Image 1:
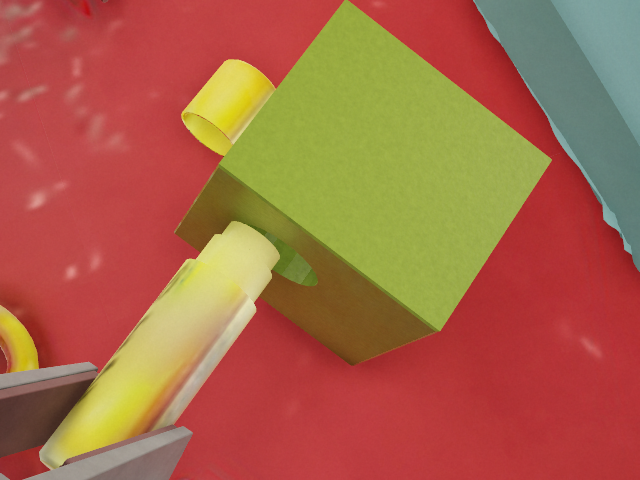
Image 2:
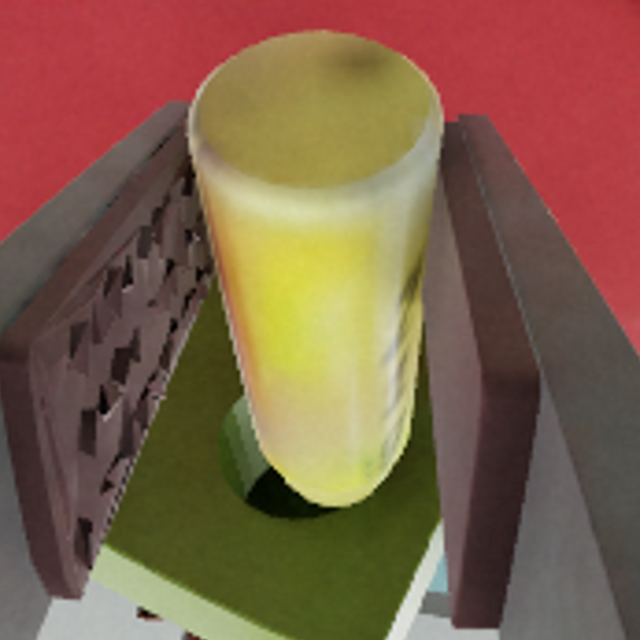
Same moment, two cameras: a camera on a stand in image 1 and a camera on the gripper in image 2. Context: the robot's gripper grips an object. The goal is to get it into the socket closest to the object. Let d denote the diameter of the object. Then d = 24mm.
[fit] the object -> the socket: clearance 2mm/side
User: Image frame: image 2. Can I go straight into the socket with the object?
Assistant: Not yet. Shift the object 6 mm left and 4 mm to the far side. Then push it straight in.
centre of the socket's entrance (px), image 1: (276, 255)
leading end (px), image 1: (254, 240)
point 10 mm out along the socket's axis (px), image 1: (256, 283)
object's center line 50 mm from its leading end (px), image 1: (148, 383)
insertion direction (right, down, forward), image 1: [0.55, -0.77, 0.32]
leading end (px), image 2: (335, 460)
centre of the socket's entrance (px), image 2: (297, 444)
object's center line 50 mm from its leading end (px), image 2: (324, 298)
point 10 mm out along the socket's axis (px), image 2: (293, 419)
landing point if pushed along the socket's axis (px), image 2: (335, 461)
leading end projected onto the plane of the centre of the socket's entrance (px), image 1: (255, 239)
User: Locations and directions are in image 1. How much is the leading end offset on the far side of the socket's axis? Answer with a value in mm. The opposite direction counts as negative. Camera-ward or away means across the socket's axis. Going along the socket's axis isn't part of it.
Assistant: 0
